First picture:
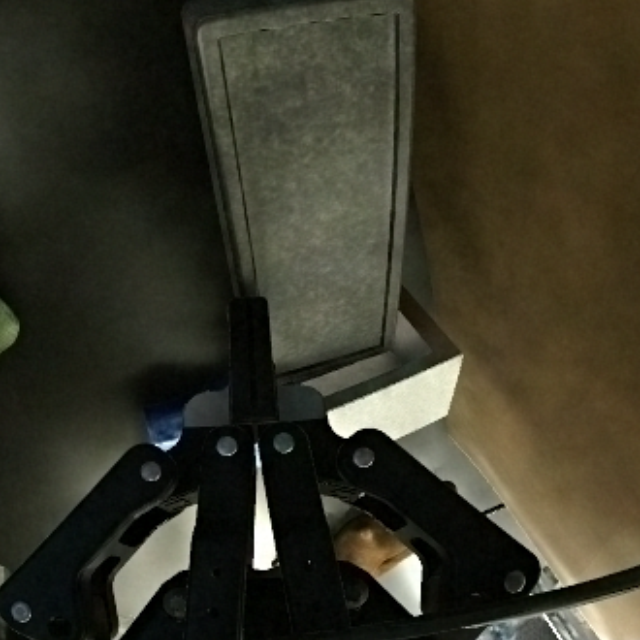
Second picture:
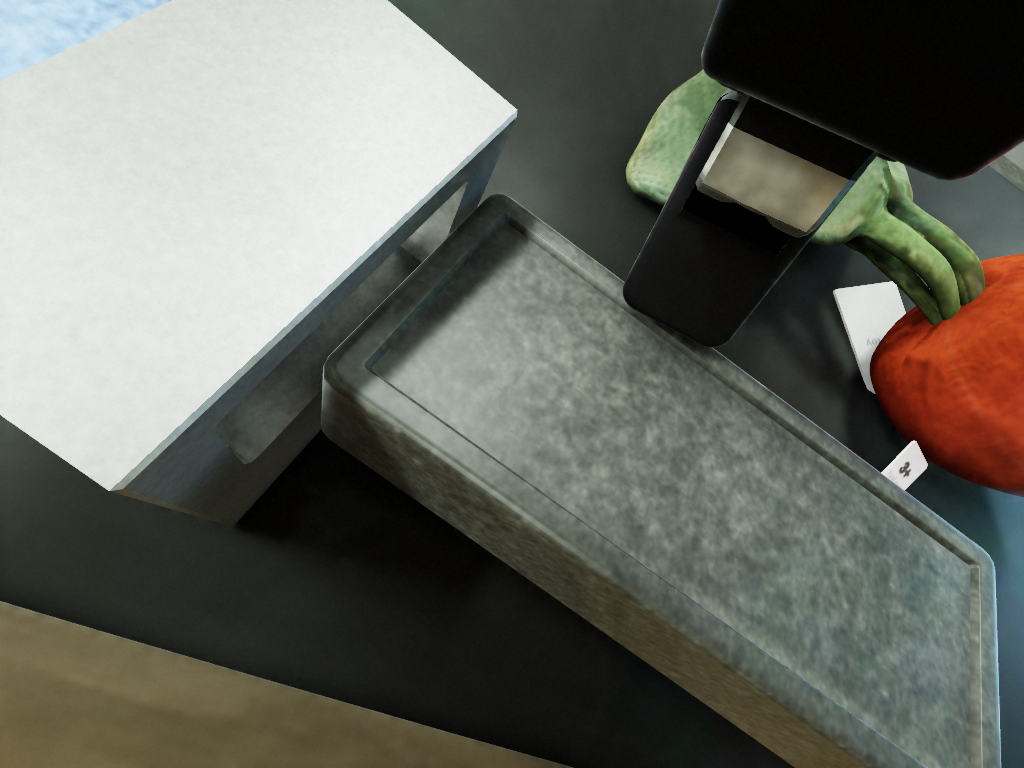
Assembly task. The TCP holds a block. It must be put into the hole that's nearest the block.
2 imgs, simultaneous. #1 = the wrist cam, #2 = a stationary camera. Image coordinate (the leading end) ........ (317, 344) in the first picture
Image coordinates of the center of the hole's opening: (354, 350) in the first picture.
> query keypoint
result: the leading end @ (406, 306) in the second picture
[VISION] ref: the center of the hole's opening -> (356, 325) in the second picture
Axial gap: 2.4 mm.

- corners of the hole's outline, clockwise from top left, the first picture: (275, 347), (394, 305), (433, 352), (304, 403)
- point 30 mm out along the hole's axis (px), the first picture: (355, 293)
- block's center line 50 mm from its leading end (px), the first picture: (311, 244)
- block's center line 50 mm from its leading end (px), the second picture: (613, 455)
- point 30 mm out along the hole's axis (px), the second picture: (496, 433)
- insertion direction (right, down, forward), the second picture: [-0.78, -0.61, -0.08]
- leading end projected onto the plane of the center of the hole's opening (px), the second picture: (396, 298)
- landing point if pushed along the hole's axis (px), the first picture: (317, 348)

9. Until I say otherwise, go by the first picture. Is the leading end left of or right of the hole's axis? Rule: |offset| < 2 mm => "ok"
left

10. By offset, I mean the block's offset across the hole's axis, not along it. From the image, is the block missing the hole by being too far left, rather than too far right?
Yes

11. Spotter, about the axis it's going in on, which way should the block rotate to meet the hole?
Counterclockwise

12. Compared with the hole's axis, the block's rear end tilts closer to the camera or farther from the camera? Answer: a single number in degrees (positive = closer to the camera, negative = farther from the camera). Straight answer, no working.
+3.3

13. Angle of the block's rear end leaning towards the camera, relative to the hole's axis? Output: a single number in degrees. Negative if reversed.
+3.3

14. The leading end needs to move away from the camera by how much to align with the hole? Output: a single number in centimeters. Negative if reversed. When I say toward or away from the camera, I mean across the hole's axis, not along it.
-0.17

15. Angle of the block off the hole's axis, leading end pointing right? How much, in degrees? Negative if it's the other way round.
-0.4

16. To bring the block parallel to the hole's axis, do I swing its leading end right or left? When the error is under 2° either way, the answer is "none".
none
